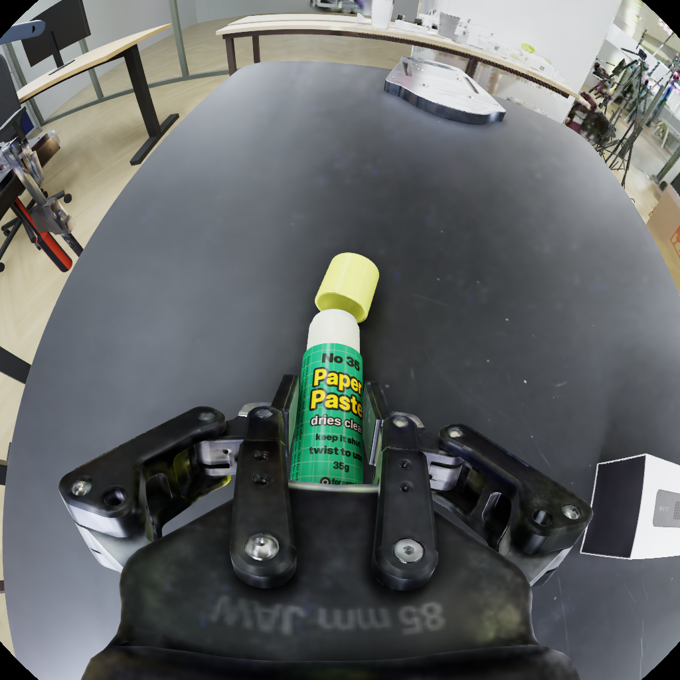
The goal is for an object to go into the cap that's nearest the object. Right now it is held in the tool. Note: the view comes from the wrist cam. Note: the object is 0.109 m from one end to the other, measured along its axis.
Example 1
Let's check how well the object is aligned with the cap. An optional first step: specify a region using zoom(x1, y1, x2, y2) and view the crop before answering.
zoom(230, 280, 470, 520)
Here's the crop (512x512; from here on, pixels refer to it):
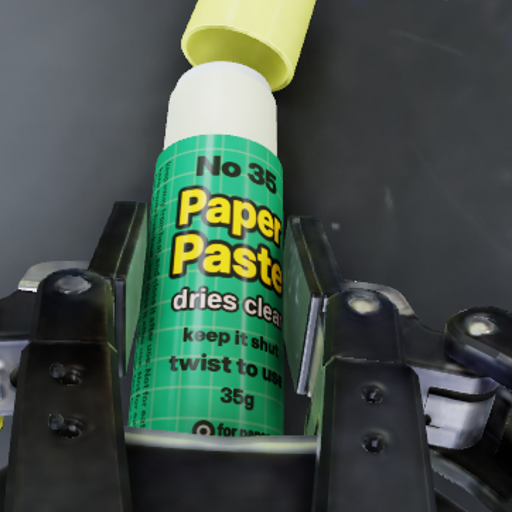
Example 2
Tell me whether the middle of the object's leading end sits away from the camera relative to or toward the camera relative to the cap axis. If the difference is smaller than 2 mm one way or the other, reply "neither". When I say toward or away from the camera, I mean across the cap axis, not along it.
away
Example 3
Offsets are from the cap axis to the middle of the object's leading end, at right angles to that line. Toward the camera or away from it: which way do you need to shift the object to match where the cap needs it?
Toward
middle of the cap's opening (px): (236, 61)
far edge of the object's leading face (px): (215, 122)
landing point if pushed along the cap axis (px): (233, 65)
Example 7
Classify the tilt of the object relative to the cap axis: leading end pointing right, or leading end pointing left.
left
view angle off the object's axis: 49°
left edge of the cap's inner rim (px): (185, 42)
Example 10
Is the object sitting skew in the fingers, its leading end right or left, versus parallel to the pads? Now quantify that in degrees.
0°
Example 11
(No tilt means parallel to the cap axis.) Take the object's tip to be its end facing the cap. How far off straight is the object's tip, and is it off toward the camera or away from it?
16°, away from the camera
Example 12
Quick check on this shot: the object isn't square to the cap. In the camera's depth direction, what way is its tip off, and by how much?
Away from the camera, 16°
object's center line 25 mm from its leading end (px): (218, 173)
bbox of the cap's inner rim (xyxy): [186, 28, 287, 90]
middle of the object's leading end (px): (223, 93)
